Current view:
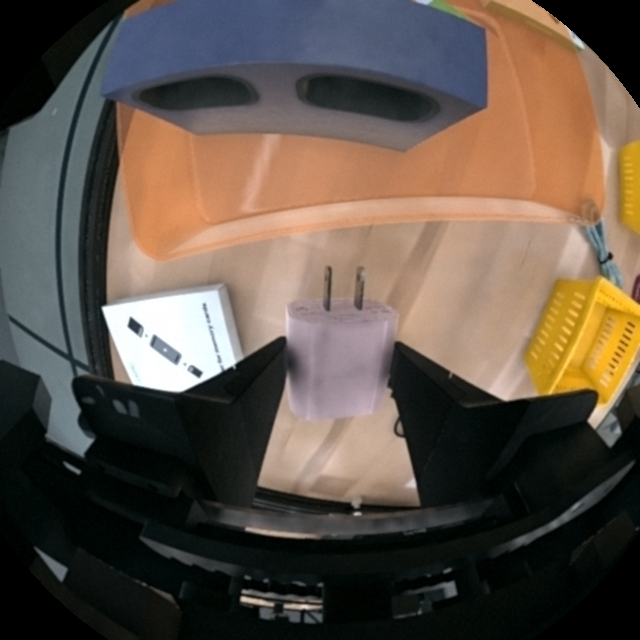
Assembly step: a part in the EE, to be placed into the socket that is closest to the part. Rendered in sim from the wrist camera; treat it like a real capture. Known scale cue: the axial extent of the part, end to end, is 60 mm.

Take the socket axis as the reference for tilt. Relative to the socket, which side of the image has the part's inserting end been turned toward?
Left
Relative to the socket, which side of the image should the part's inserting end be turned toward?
Right
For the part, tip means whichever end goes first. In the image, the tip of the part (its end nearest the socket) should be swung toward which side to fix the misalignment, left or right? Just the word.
right
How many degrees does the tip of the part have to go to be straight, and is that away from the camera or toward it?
3°, toward the camera
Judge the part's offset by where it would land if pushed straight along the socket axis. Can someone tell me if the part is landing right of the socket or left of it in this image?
It's landing right of it.
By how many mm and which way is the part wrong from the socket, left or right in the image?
0.7 mm right
